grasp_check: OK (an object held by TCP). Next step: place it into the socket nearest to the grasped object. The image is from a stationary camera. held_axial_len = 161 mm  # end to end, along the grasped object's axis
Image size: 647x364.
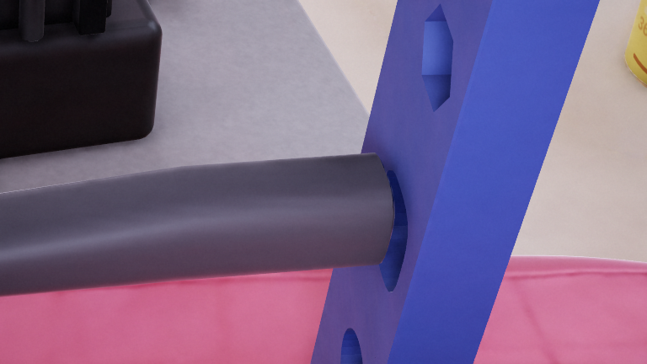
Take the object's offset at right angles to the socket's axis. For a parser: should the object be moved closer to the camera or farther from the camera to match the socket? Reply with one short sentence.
It should be moved farther from the camera.
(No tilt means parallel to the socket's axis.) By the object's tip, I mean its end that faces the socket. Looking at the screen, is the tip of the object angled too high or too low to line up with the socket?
Too high
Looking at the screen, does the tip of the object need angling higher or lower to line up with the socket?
Lower
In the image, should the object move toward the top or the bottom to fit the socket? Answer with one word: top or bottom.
bottom
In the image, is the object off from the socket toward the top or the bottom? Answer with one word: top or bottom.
top
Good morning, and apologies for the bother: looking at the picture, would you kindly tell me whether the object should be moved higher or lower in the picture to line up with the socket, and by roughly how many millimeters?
Lower, by 5.2 mm
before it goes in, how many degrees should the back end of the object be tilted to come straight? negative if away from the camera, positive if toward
-3°
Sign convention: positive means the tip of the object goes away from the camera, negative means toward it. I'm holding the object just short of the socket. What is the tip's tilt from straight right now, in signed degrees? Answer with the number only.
3
